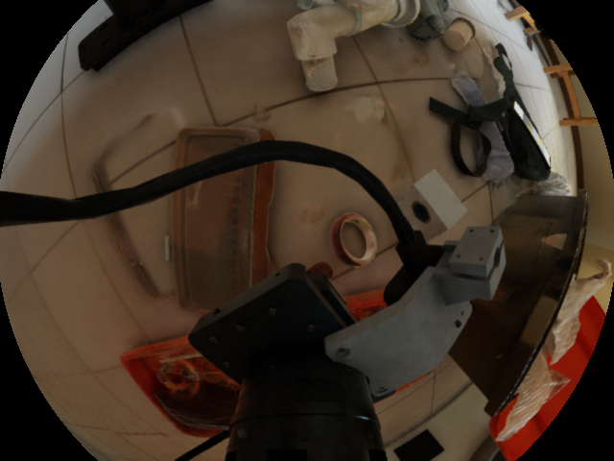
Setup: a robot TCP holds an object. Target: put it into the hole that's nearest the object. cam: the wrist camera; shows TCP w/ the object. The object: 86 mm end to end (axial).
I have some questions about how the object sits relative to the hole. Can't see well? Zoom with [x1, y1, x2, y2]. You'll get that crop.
[270, 140, 450, 320]
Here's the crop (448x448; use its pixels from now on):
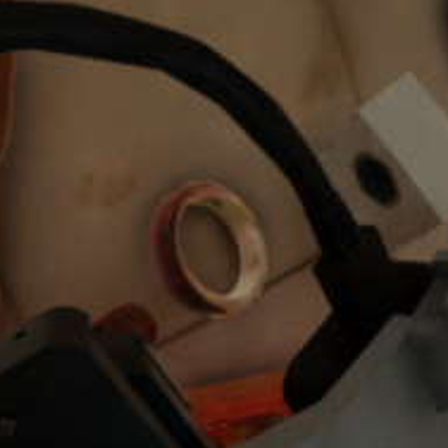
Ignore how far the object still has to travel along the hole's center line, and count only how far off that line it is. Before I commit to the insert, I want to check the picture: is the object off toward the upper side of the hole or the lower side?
It's off toward the upper side in the picture.
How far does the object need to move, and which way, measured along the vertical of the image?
9.9 mm toward the bottom
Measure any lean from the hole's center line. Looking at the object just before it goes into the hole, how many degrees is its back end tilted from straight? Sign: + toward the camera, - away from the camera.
-9°
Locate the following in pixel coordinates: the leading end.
x=152, y=314
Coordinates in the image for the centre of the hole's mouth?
x=375, y=180
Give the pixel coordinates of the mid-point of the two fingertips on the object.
x=83, y=355
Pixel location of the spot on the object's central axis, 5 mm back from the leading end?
x=140, y=323
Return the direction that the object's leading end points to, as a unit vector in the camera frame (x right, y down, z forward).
[0.81, -0.59, -0.04]
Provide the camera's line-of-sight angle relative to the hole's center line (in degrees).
56 deg
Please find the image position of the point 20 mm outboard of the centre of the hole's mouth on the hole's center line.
x=341, y=208
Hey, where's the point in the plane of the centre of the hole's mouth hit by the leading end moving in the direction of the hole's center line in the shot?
x=360, y=159
